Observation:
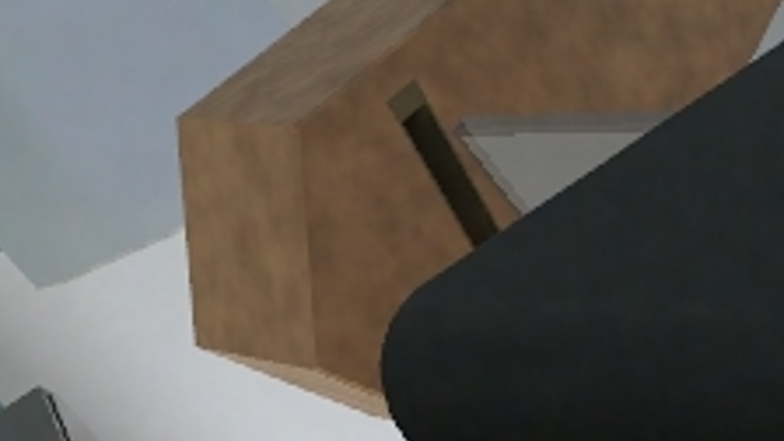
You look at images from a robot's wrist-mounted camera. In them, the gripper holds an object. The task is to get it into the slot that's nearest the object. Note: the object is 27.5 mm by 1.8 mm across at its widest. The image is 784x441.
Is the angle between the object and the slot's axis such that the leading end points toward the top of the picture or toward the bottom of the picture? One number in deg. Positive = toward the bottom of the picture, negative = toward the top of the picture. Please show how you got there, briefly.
Leading end at (528, 219)
10 mm back along its center line: (595, 220)
If it were straight, that would be at (594, 226)
The difference has a component of 6.2 px toward the top of the picture
At about 10.0 px/mm, that's 6.2 / 10.0 = 0.6 mm
Its back end leans asin(0.6 / 10) = 3° that way, so its leading end points toward the bottom of the picture
Answer: +3
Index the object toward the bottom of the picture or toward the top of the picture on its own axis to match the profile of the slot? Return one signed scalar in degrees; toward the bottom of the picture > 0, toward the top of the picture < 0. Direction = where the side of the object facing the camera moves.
-8
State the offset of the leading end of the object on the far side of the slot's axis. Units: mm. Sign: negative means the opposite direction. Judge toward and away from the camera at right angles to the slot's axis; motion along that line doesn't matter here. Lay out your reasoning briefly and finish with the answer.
Leading end at (528, 219), slot at (475, 220)
Gap along the axis ≈ 16.4 mm
Pushed straight in, it lands at (429, 208)
Its miss has a component of 47.5 px to the near side
Scale that way ≈ 7.38 px/mm
Offset = 47.5 / 7.38 = 6.4 mm
Answer: -6.4
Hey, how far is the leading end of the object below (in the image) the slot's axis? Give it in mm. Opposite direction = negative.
-0.7
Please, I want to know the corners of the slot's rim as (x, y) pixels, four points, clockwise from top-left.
(401, 122), (425, 102), (544, 311), (523, 332)
